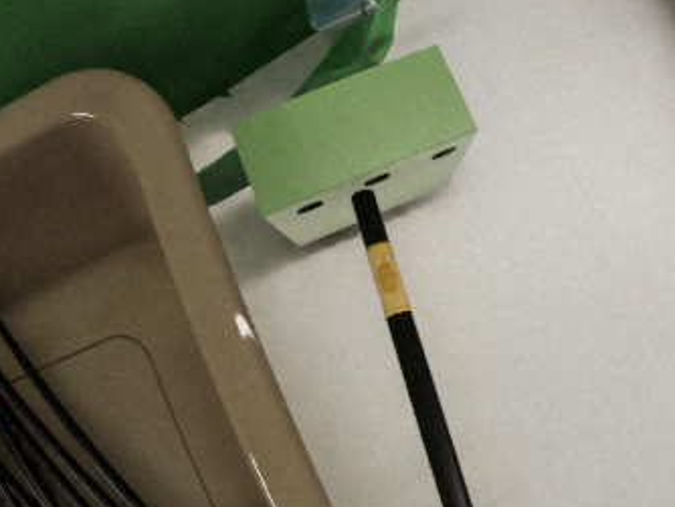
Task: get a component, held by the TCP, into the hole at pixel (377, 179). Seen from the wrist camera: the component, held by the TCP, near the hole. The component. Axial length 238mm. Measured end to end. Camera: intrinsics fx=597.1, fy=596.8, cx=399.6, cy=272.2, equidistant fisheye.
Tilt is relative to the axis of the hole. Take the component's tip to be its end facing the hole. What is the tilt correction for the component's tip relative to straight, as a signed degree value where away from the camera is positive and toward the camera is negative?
-19°

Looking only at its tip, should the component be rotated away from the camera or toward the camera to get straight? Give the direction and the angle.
Toward the camera, 19°

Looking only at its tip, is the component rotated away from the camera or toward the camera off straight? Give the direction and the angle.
Away from the camera, 19°

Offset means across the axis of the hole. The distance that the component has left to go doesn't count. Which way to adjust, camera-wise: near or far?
Far.

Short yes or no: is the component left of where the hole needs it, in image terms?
Yes

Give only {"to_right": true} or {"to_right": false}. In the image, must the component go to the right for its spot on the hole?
{"to_right": true}

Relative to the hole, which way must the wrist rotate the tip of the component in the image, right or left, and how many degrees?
Left, 5 degrees
